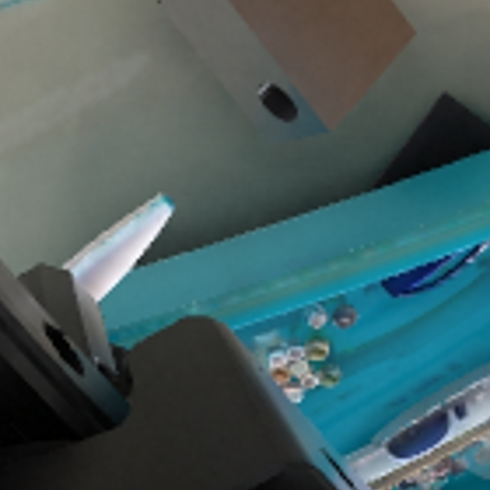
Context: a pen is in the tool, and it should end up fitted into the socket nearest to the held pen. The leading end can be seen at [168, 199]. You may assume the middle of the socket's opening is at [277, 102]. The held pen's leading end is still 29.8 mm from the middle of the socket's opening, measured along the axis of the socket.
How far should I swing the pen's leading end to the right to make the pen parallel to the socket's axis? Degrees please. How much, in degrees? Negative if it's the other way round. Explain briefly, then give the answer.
Leading end at [168, 199]
10 mm back along its center line: [132, 235]
If it were straight, that would be at [132, 235]
The difference has a component of 0.3 px to the left
At about 5.4 px/mm, that's 0.3 / 5.4 = 0.1 mm
Its back end leans asin(0.1 / 10) = 1° that way, so its leading end points to the right
Final answer: -1
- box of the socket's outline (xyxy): [257, 83, 297, 121]
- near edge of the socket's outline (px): [286, 93]
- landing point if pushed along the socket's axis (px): [266, 102]
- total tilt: 2°
